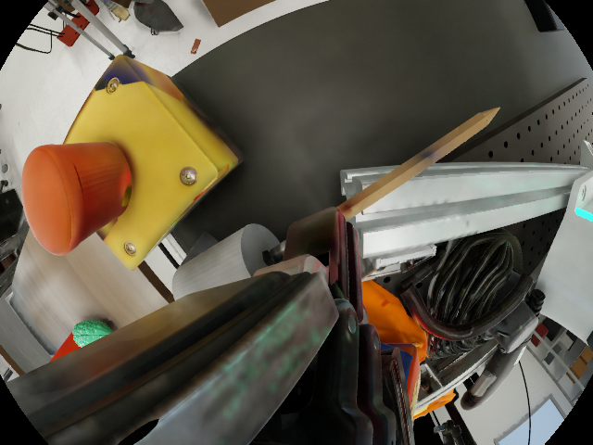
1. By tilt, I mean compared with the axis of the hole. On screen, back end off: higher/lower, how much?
Higher, 6°
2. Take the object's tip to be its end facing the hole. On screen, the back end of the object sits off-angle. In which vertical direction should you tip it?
Down
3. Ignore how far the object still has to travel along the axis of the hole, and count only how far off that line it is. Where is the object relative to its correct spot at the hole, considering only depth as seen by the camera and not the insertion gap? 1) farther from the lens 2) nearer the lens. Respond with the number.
1
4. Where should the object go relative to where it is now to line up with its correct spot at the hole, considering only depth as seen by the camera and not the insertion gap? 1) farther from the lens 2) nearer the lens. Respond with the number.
2
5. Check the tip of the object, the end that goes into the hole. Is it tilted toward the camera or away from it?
Toward the camera
